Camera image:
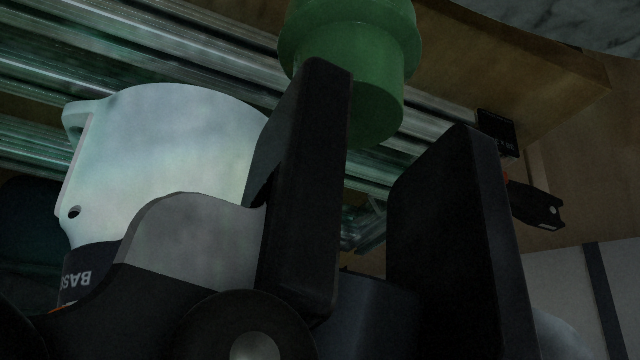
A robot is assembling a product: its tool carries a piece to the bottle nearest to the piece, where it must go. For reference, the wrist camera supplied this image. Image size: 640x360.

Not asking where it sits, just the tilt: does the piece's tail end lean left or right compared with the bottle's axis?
left
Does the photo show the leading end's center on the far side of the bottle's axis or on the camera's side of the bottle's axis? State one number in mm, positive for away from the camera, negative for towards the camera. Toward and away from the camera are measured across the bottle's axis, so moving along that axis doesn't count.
-1.6
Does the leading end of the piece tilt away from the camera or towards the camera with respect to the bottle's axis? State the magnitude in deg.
towards, 10 deg
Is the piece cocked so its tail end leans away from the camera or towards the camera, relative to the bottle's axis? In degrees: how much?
away, 10 deg
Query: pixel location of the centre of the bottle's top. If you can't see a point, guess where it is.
(346, 118)
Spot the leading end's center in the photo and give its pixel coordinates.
(345, 282)
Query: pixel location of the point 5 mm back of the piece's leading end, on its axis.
(337, 318)
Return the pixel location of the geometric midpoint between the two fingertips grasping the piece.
(372, 137)
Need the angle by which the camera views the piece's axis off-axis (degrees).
82 deg
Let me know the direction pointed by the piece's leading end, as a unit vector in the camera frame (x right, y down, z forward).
[0.23, -0.91, 0.34]
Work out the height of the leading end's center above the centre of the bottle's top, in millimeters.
30.6 mm
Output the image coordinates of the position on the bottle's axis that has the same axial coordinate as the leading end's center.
(341, 286)
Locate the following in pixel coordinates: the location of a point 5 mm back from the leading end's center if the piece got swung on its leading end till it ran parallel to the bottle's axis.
(344, 318)
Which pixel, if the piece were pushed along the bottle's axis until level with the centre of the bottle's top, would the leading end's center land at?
(349, 113)
